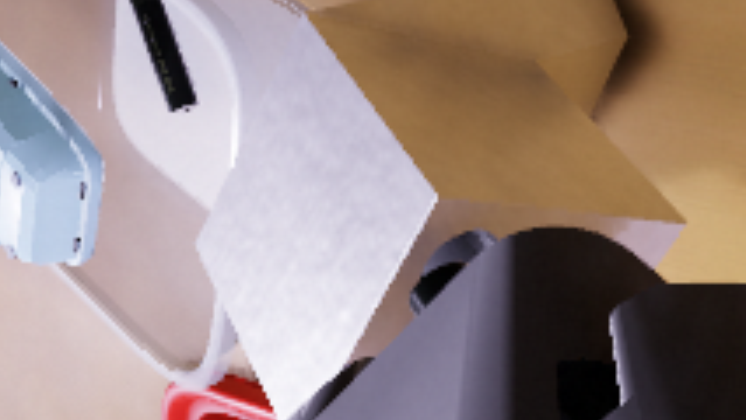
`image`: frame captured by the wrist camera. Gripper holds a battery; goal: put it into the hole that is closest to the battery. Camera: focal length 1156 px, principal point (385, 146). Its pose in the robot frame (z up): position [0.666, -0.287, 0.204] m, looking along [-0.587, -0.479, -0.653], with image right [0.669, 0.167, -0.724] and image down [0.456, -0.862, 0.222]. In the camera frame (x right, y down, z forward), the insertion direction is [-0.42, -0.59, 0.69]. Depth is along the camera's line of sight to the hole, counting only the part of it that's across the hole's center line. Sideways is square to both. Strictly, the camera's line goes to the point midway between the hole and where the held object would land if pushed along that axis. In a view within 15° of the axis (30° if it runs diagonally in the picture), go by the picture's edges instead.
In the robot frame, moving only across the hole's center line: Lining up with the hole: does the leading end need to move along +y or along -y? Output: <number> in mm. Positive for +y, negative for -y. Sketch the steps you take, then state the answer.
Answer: Move right ≈ 4.3 mm, along [0.28, 0.62, -0.73]
Move to the far side ≈ 6.6 mm, along [0.09, -0.78, -0.62]
y: 4.3 × 0.62 + 6.6 × -0.78 = -2.5 mm
Answer: -2.5
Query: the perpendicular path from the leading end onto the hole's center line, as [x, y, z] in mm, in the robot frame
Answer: [1.8, -2.4, -7.3]
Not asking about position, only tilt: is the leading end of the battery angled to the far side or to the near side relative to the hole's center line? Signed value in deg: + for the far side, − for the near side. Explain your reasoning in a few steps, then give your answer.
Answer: If it were straight, the battery would be seen about 53° from end-on
It's seen about 60° from end-on
Its back end leans 60 - 53 = 7° to the far side, so its leading end points to the near side
Answer: -7
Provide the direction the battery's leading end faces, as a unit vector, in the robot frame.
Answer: [-0.96, 0.20, -0.19]
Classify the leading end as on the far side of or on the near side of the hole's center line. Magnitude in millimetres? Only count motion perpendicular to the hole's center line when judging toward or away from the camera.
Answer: 6.6 mm to the near side
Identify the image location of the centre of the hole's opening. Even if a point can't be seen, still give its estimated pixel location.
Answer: (460, 264)
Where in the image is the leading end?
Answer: (434, 279)
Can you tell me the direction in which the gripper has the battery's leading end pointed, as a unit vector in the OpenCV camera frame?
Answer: [-0.47, -0.65, 0.60]
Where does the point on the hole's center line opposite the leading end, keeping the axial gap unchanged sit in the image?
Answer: (474, 284)
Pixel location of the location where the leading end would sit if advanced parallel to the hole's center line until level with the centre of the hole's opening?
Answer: (420, 258)
